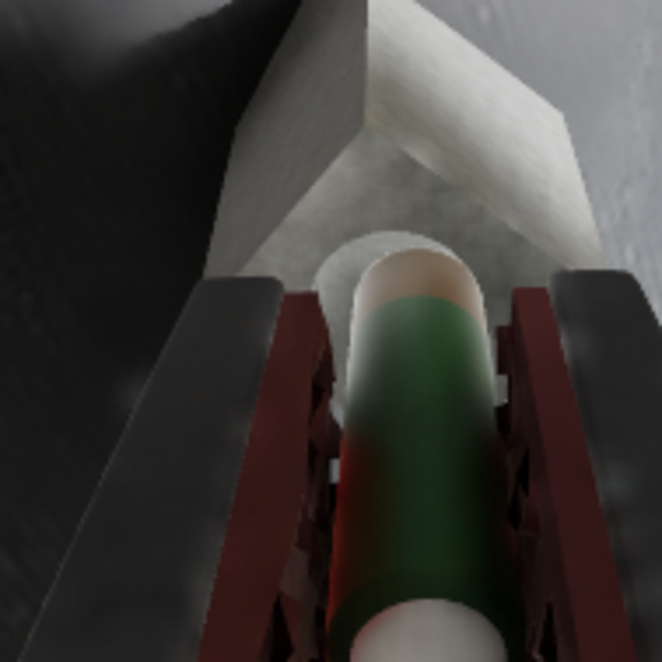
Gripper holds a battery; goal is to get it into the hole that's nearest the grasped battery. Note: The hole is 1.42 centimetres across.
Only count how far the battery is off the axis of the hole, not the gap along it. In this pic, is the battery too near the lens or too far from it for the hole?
Too near

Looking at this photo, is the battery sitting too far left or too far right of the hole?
It's sitting too far right.

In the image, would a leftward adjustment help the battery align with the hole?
Yes

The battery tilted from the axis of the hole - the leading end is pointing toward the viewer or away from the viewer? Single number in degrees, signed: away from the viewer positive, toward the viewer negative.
+11

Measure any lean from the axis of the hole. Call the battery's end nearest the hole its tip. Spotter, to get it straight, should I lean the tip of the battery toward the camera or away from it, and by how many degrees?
Toward the camera, 11°

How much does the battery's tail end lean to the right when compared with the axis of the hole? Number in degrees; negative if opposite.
-1

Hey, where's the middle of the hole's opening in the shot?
(392, 302)

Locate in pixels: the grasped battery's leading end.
(417, 299)

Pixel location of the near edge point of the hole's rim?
(390, 231)

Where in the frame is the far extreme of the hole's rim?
(395, 367)

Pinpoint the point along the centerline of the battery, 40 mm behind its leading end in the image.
(426, 607)

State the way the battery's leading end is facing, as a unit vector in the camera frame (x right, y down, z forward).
[0.01, -0.50, 0.86]

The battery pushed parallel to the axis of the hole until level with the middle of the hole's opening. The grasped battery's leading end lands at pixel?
(416, 264)
